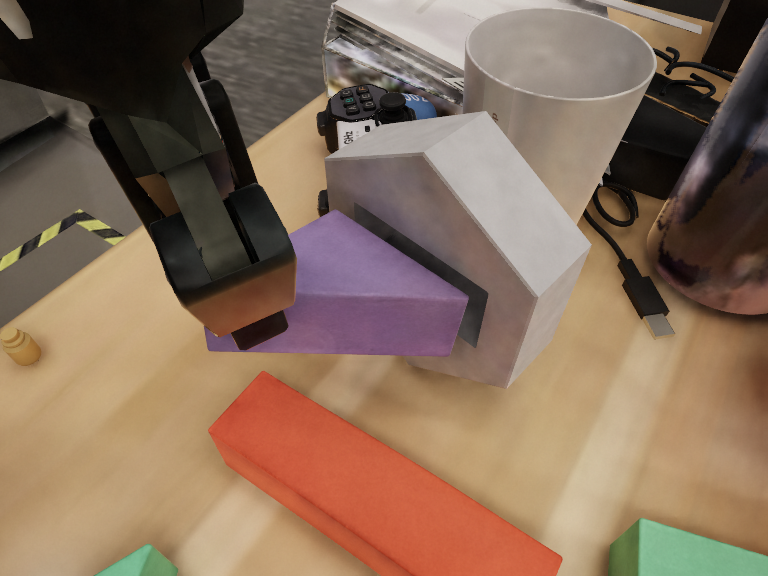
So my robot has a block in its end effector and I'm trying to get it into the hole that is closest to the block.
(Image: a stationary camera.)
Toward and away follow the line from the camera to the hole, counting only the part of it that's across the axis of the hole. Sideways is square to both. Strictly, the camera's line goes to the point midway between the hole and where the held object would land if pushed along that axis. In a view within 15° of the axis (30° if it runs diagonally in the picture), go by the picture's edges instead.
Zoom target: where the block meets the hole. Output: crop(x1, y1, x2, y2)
crop(180, 90, 580, 490)
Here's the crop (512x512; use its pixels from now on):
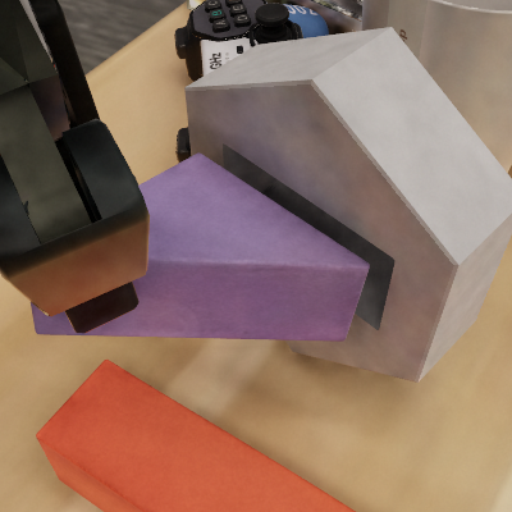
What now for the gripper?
Swing the block's tail end 9° to the far side, pivoting on its leading end. Shift the block 0.4 cm toward the bottom of the picture and 0.5 cm to the near side. Then guide it straight in.
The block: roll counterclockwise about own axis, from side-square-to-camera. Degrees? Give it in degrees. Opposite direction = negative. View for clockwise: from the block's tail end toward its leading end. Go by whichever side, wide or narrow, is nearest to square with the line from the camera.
+29
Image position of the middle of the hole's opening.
(300, 236)
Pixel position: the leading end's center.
(272, 244)
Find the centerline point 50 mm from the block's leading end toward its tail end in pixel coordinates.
(169, 321)
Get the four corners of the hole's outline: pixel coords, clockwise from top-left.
(222, 142), (395, 259), (378, 331), (226, 218)
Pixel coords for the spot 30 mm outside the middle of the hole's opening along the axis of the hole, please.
(238, 285)
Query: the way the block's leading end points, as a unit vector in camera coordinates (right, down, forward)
[0.65, -0.49, 0.59]
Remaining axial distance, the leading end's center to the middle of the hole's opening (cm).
0.8 cm
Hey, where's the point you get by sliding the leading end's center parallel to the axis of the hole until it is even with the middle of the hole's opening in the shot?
(287, 232)
